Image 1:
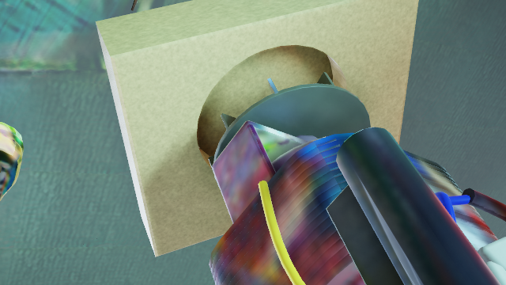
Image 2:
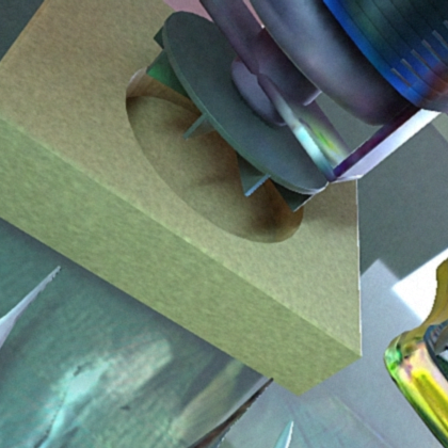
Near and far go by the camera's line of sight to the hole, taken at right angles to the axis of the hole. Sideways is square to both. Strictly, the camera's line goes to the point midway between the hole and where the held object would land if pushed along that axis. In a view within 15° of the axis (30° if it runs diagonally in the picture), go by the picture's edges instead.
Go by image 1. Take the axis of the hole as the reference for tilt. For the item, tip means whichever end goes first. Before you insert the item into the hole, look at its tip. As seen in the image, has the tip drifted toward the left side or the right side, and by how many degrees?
The right side, 6 degrees
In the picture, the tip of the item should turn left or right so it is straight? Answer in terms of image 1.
left
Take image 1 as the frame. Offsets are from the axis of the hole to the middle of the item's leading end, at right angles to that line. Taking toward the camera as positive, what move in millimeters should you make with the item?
5.7 mm
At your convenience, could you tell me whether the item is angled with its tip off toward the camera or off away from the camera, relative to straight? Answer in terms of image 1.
Toward
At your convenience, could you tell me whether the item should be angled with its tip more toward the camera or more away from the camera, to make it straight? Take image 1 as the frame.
Away
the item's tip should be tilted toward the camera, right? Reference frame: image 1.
no
